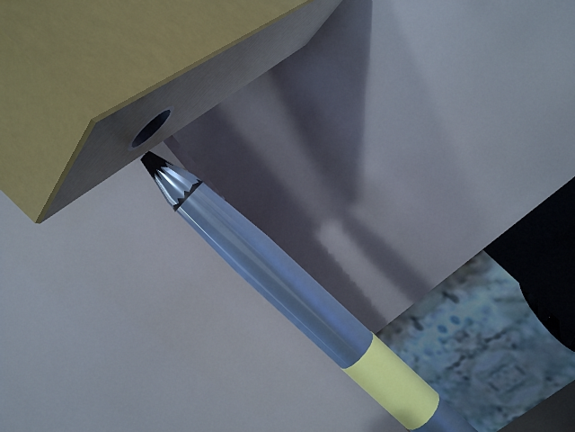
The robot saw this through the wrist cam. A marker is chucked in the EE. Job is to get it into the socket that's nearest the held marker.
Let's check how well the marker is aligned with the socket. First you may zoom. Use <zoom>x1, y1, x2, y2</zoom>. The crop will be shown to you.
<zoom>60, 70, 280, 290</zoom>
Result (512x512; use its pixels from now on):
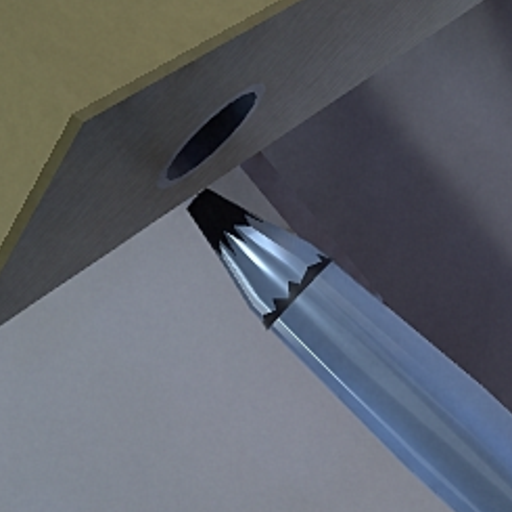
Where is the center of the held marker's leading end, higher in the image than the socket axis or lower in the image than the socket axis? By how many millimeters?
lower, 4.1 mm
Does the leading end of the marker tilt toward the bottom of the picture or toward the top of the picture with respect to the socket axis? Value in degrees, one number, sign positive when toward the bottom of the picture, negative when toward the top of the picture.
2
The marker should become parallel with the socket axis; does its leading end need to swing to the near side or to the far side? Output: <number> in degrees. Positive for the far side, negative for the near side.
4
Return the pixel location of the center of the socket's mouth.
(211, 136)
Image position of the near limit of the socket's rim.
(202, 125)
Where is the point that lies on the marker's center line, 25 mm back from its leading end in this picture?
(443, 425)
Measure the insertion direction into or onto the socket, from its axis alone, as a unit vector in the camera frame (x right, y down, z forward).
[-0.70, -0.71, -0.05]
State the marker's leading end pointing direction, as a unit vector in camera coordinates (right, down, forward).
[-0.72, -0.68, -0.12]
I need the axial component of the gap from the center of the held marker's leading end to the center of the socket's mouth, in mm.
3.0 mm
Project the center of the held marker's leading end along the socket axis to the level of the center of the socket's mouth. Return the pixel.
(168, 169)
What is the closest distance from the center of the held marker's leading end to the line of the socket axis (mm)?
4.6 mm
